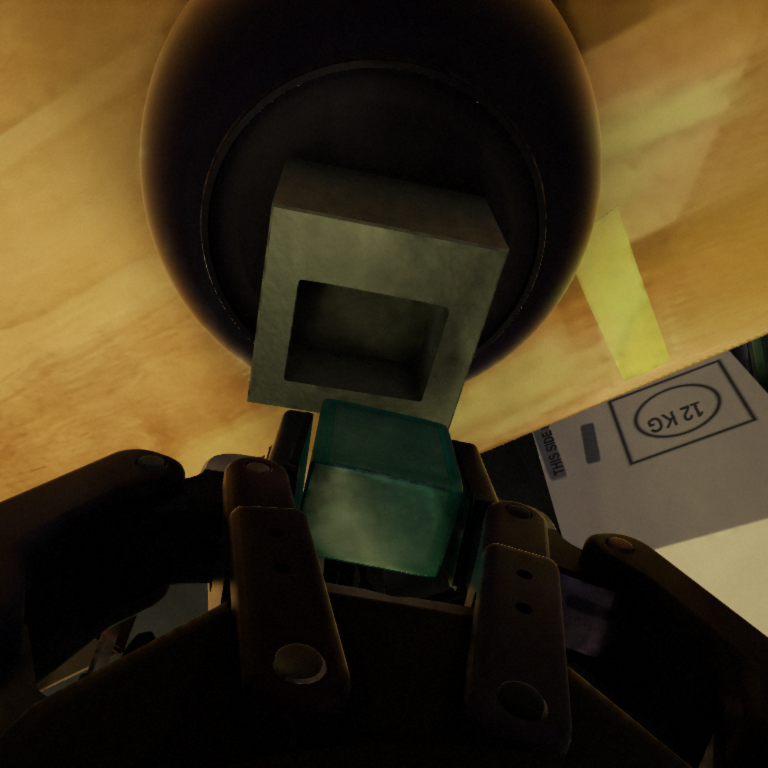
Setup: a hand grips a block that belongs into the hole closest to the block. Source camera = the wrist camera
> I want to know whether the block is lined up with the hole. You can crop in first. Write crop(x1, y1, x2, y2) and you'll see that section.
crop(150, 180, 570, 600)
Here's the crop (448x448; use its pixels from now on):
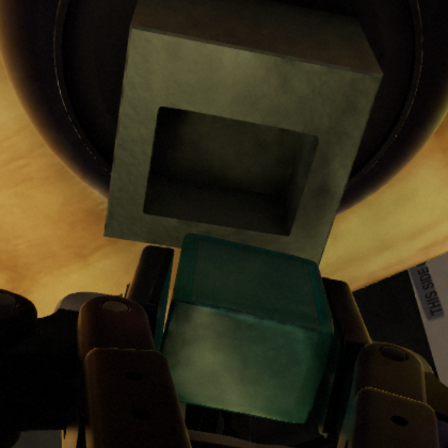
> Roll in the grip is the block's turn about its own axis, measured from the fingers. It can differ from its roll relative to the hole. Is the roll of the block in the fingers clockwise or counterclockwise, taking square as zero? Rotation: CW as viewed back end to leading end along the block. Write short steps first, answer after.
Across its leading end, its midline runs from (175, 276) to (304, 303)
Square in the fingers, that would run from (174, 278) to (305, 301)
So it's rolled about 2° clockwise
Final answer: Clockwise
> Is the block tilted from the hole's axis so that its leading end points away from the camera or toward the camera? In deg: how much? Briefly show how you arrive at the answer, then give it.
If it were straight, the block would be seen about 39° from end-on
It's seen about 26° from end-on
Its back end leans 39 - 26 = 13° toward the camera, so its leading end points away from the camera
Final answer: Away, 13 degrees
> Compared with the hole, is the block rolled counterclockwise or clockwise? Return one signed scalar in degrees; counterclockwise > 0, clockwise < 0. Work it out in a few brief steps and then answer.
Across its leading end, its midline runs from (175, 276) to (304, 303)
Matched to the hole, that would run from (174, 278) to (305, 301)
So it's rolled about 2° clockwise
Final answer: -2
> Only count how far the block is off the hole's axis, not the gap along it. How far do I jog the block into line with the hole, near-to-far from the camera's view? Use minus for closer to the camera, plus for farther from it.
-23.3 mm
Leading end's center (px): (240, 289)
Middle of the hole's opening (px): (228, 175)
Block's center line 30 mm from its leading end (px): (242, 352)
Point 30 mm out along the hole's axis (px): (229, 246)
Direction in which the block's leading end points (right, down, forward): [-0.02, -0.34, 0.94]
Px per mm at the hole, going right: 4.0
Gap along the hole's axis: 16.4 mm
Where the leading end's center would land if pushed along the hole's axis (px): (239, 250)
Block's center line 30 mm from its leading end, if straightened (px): (243, 379)
